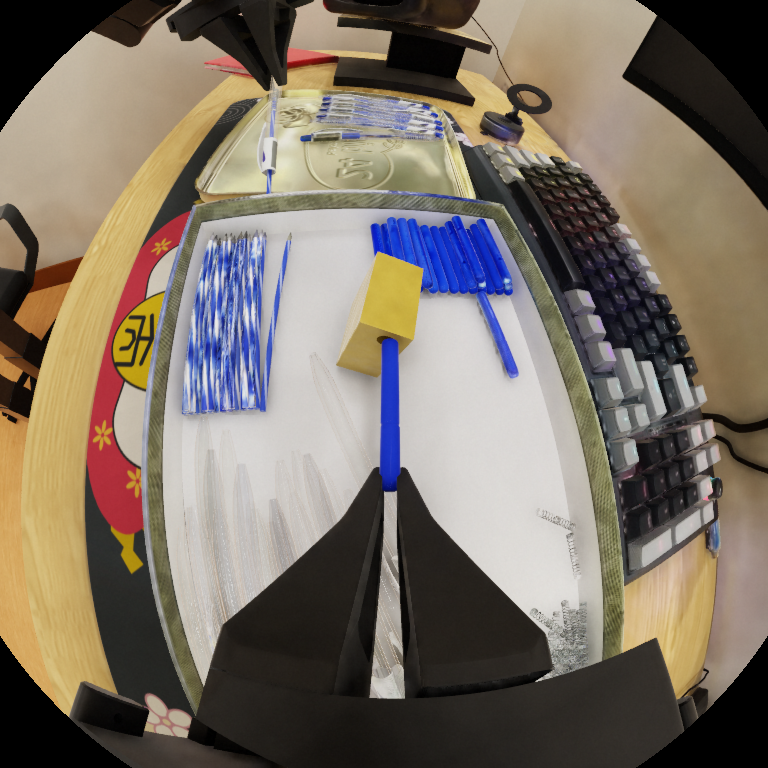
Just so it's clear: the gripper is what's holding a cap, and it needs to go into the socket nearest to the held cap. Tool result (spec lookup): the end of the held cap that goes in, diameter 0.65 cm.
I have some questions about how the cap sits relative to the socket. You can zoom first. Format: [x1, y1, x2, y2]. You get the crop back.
[350, 310, 460, 420]
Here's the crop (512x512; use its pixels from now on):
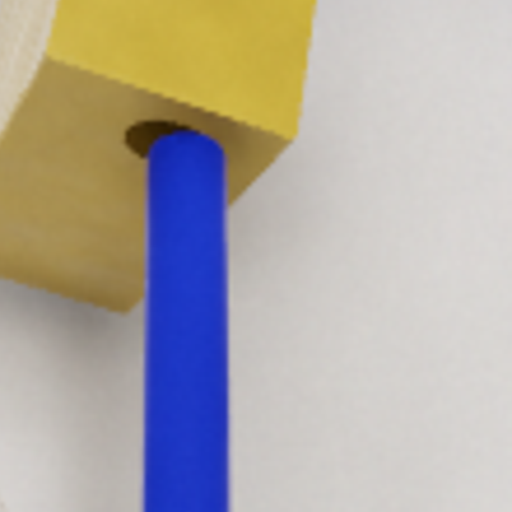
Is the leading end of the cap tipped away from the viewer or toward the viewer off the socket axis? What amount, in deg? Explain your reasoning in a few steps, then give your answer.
If it were straight, the cap would be seen about 60° from end-on
It's seen about 54° from end-on
Its rear end leans 60 - 54 = 6° toward the viewer, so its leading end points away from the viewer
Answer: 6° away
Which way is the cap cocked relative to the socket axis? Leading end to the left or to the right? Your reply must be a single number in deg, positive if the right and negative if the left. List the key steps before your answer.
Leading end at [186, 153]
30 mm back along its center line: [186, 489]
If it were straight, that would be at [123, 497]
The difference has a component of 59.4 px to the right
At about 13.5 px/mm, that's 59.4 / 13.5 = 4.4 mm
Its rear end leans asin(4.4 / 30) = 8° that way, so its leading end points to the left
Answer: -8
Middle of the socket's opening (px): [167, 144]
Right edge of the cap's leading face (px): [225, 156]
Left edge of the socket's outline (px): [123, 135]
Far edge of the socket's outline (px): [163, 165]
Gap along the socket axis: 0.6 mm
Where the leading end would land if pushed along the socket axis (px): [187, 147]
